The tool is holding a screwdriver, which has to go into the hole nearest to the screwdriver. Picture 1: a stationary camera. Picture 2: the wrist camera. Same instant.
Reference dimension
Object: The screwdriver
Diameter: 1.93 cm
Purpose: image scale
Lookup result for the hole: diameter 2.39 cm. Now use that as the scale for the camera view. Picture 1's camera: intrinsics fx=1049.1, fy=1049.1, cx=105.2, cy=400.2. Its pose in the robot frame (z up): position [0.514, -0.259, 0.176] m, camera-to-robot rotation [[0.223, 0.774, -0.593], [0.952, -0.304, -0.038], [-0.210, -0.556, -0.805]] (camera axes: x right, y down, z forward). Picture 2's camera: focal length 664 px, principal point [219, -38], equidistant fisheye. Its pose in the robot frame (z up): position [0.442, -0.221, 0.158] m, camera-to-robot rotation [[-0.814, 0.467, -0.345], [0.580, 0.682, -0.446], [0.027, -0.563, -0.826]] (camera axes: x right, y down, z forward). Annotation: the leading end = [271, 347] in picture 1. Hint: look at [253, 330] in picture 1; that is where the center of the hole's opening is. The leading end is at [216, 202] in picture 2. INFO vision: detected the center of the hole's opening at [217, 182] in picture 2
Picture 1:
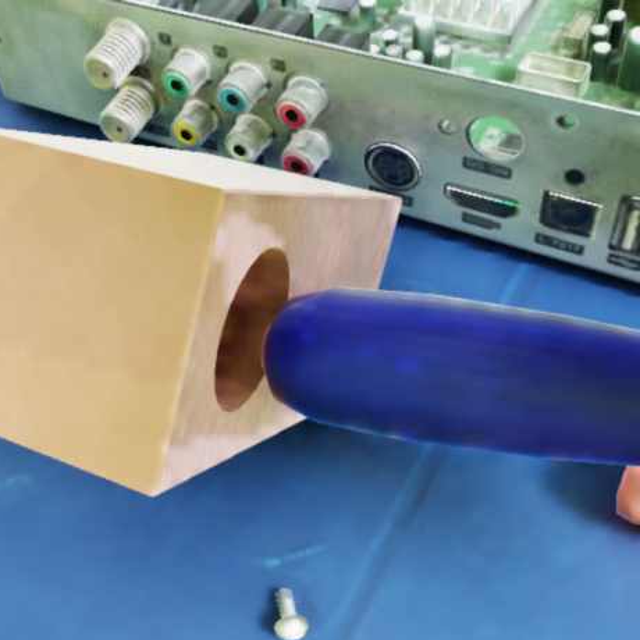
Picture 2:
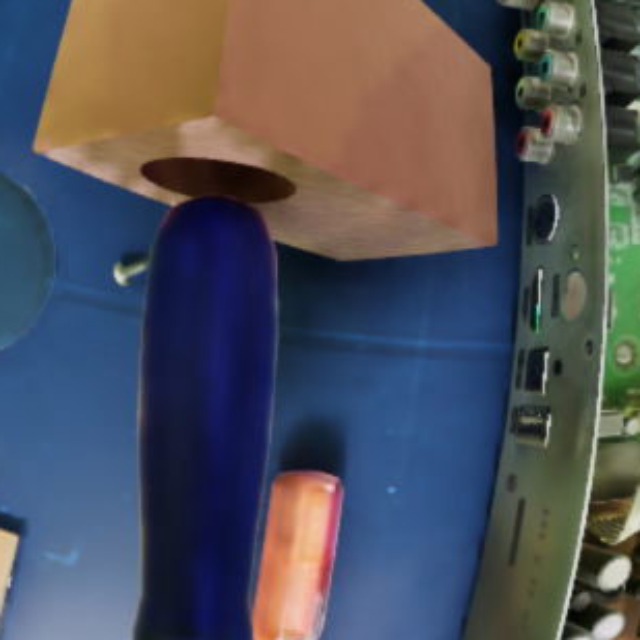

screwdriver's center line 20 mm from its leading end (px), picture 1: [412, 367]
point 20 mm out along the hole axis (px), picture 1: [391, 372]
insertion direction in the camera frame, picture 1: [-0.85, -0.30, 0.43]
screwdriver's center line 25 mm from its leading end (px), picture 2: [208, 360]
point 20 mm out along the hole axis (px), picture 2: [199, 311]
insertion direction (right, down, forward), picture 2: [0.13, -0.82, 0.56]
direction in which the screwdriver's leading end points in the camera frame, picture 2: [0.04, -0.74, 0.68]
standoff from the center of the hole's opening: 2.4 mm
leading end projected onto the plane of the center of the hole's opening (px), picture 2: [218, 187]
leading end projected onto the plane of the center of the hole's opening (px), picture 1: [256, 342]
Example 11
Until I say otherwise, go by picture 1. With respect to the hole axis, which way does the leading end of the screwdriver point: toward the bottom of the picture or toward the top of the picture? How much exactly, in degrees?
8.3° down
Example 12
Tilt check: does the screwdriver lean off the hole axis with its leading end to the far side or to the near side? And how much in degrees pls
4.4° to the far side
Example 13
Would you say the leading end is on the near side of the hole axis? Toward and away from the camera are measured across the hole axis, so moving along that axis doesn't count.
no
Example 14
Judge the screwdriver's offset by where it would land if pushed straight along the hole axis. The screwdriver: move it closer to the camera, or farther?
Closer
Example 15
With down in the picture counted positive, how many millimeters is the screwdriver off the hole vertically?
1.4 mm
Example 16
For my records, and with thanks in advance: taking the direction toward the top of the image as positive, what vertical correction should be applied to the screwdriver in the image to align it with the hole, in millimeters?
+1.4 mm
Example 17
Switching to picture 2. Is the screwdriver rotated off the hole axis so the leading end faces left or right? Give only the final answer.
left
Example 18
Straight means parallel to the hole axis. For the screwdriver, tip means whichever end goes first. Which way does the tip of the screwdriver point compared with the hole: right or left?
Left
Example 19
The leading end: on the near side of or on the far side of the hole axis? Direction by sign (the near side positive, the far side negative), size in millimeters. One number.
-2.8
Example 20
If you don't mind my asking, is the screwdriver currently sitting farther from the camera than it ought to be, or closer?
farther
